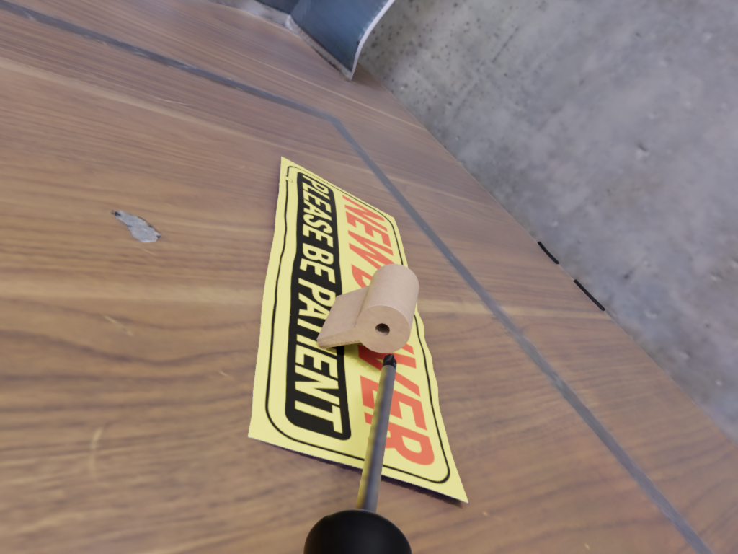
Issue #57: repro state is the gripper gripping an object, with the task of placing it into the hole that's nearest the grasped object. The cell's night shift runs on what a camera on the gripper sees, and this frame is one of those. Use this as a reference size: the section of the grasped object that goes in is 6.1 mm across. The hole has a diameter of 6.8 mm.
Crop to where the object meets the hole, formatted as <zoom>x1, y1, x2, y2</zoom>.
<zoom>350, 300, 450, 400</zoom>
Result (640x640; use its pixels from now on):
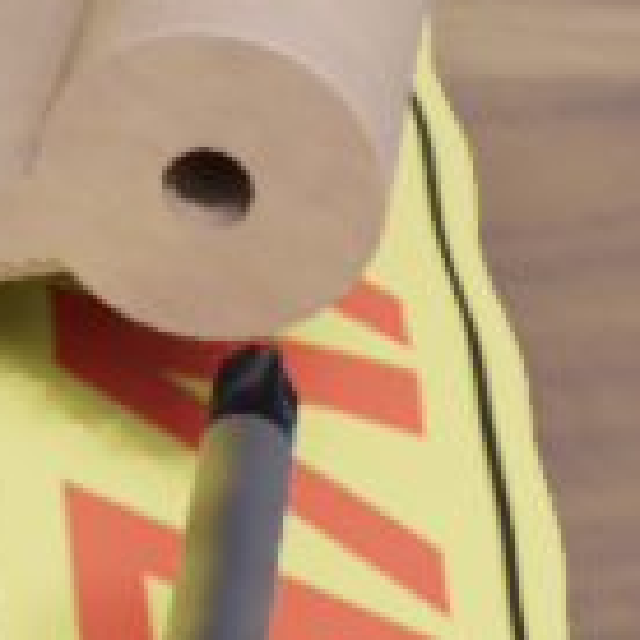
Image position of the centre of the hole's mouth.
[207, 189]
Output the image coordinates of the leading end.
[263, 349]
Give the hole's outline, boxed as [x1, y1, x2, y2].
[161, 148, 253, 229]
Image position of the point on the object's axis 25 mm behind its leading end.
[230, 545]
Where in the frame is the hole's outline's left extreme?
[162, 177]
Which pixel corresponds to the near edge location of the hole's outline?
[217, 150]
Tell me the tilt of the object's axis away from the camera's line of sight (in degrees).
29°
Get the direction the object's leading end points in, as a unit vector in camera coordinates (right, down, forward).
[0.12, -0.36, 0.93]
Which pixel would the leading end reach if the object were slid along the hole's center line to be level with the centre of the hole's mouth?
[301, 193]
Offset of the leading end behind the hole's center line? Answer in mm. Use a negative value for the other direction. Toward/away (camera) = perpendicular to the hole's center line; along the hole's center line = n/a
-1.7
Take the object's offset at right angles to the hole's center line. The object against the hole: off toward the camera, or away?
toward the camera
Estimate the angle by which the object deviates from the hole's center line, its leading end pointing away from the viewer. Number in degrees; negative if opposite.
4
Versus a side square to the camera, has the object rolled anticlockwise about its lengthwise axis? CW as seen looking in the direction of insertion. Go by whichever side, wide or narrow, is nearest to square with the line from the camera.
Yes
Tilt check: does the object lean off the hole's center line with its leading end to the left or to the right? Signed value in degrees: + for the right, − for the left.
-2
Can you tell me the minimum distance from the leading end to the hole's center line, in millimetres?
6.8 mm
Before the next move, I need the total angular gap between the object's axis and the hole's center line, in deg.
5°
